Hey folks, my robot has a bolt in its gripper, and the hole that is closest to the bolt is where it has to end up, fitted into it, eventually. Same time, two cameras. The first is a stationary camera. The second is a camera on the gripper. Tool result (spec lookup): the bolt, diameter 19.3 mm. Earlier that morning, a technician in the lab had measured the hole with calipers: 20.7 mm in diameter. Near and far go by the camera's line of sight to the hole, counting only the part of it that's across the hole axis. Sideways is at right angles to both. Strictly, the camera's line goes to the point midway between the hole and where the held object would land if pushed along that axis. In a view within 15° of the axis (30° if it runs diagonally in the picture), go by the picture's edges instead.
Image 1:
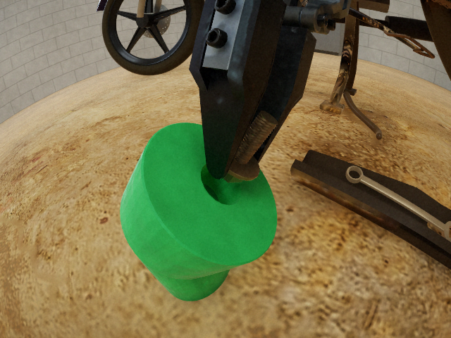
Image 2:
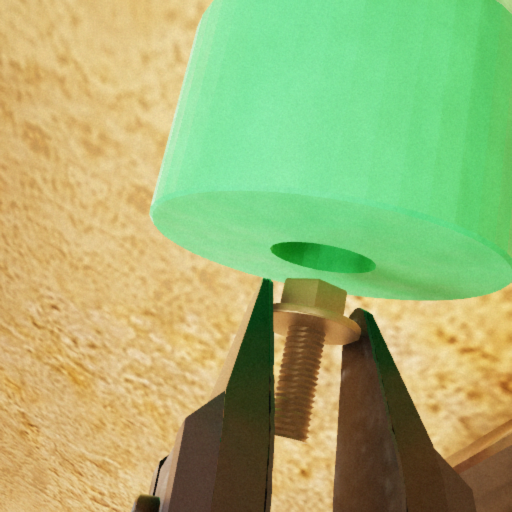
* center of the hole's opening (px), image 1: x=222, y=182
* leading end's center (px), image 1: x=228, y=171
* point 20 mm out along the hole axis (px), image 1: x=254, y=154
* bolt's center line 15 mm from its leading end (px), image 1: x=248, y=144
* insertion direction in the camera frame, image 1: [-0.59, 0.55, 0.59]
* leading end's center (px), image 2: x=314, y=289
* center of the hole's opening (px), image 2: x=322, y=258
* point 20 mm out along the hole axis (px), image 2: x=304, y=360
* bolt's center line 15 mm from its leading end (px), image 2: x=300, y=366
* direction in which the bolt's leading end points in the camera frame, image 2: [0.21, -0.90, 0.37]
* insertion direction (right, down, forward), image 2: [0.20, -0.95, 0.22]
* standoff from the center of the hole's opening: 6.6 mm
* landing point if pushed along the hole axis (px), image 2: x=320, y=256
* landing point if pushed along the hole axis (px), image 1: x=218, y=180

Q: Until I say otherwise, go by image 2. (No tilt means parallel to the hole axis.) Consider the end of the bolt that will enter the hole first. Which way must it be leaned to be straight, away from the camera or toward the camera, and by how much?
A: Toward the camera, 9°

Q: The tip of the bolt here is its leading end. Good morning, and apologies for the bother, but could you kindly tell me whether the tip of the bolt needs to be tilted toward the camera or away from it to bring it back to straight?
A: Toward

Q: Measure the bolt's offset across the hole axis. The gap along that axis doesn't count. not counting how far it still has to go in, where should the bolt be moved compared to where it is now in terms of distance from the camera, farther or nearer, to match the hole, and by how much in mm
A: farther, 1.7 mm

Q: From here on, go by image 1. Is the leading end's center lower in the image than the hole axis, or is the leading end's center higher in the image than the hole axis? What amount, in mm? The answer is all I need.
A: 1.7 mm higher

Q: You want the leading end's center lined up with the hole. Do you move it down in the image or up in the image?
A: down
